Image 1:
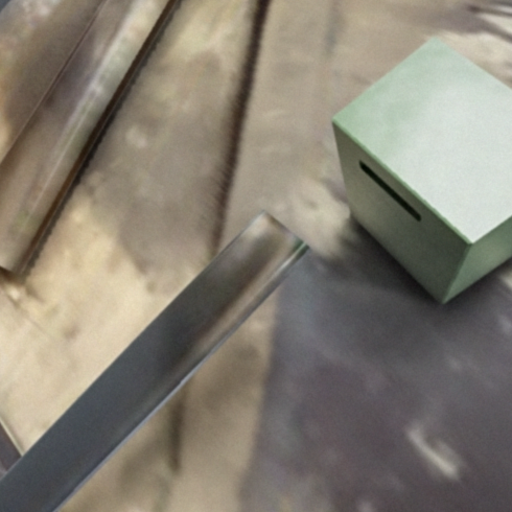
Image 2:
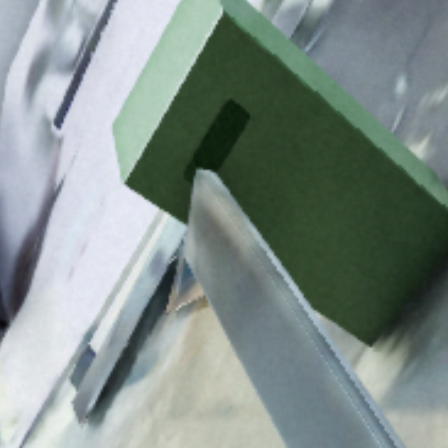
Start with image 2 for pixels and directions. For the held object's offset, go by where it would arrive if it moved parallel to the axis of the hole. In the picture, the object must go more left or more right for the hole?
More right
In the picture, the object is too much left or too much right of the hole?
Too much left
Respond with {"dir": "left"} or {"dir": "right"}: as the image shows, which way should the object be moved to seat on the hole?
{"dir": "right"}
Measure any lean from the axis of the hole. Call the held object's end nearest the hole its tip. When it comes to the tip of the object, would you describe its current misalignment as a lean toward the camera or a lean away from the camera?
Away
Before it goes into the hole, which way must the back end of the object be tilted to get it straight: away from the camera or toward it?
The back end must be tilted 3° away from the camera.
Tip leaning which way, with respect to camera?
Away from the camera.
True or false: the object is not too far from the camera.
False
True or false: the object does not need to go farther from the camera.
True
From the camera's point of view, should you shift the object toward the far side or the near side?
The near side
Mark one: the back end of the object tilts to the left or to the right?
right
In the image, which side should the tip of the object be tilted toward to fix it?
Right
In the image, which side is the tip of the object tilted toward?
Left
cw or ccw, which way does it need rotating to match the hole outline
cw
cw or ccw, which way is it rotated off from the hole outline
ccw
